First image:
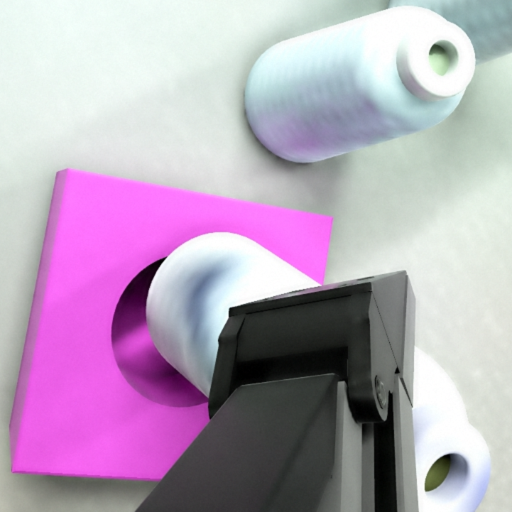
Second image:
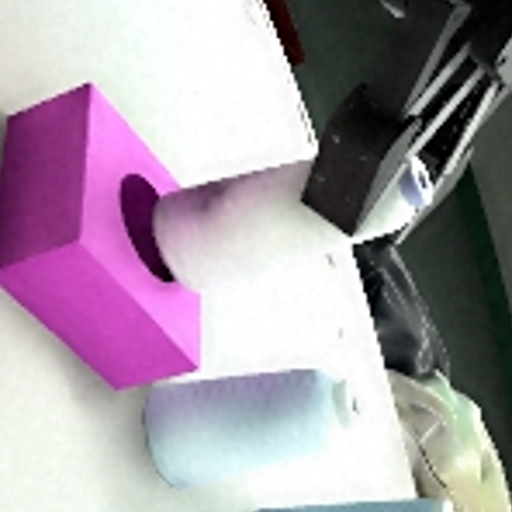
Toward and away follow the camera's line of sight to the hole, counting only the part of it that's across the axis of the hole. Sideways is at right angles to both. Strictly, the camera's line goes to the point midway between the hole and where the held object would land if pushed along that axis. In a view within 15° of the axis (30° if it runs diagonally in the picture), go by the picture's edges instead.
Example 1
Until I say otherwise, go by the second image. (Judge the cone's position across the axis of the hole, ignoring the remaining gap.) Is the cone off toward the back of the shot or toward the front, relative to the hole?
Toward the back

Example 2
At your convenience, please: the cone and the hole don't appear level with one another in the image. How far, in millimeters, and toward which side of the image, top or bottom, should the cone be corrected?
Toward the top, 11.7 mm

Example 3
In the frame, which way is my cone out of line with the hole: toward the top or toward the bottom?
bottom

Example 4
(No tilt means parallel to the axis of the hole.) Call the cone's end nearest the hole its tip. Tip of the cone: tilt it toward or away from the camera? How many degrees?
Toward, 8°

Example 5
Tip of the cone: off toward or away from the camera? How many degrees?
Away, 8°
